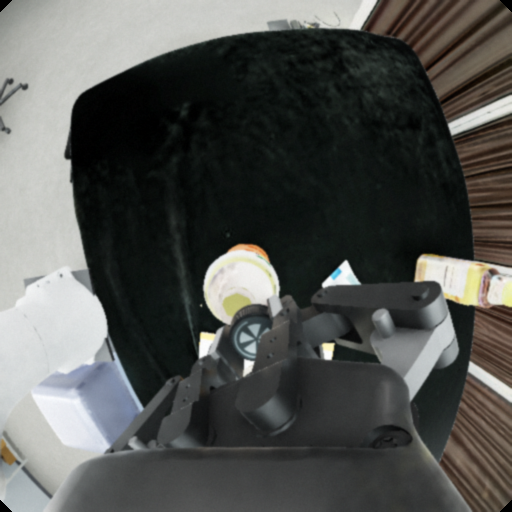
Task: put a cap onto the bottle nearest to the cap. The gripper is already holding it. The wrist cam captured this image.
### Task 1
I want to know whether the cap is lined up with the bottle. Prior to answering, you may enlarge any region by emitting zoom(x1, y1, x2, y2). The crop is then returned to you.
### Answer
zoom(180, 260, 320, 400)
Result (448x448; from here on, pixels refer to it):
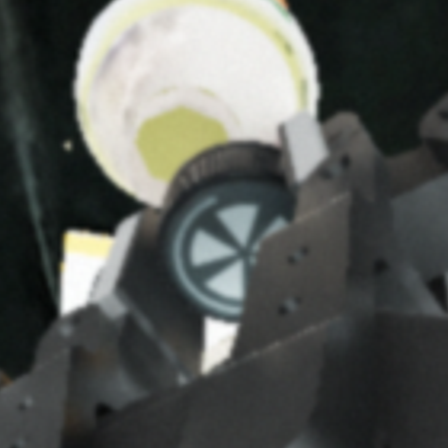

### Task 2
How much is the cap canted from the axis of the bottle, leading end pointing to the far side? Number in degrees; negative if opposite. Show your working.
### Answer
If it were straight, the cap would be seen about 23° from end-on
It's seen about 25° from end-on
Its tail end leans 25 - 23 = 2° to the far side, so its leading end points to the near side
Final answer: -2

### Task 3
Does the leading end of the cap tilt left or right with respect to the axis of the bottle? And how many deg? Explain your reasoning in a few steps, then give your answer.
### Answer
Leading end at [242, 216]
10 mm back along its center line: [244, 238]
If it were straight, that would be at [243, 236]
The difference has a component of 1.1 px right
At about 5.52 px/mm, that's 1.1 / 5.52 = 0.2 mm
Its tail end leans asin(0.2 / 10) = 1° that way, so its leading end points left
Final answer: Left, 1°

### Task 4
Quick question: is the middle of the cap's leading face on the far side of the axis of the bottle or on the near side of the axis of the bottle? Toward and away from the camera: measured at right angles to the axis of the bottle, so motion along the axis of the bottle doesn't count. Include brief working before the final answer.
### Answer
Leading end at [242, 216], bottle at [182, 159]
Gap along the axis ≈ 11.1 mm
Pushed straight on, it lands at [242, 195]
Its miss has a component of 31.3 px to the far side
Scale that way ≈ 4.54 px/mm
Offset = 31.3 / 4.54 = 6.9 mm
Final answer: Far side
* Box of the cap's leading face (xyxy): [161, 140, 323, 285]
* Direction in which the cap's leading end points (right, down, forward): [-0.03, -0.13, 0.99]
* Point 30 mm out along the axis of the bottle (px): [171, 215]
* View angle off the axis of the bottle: 19°
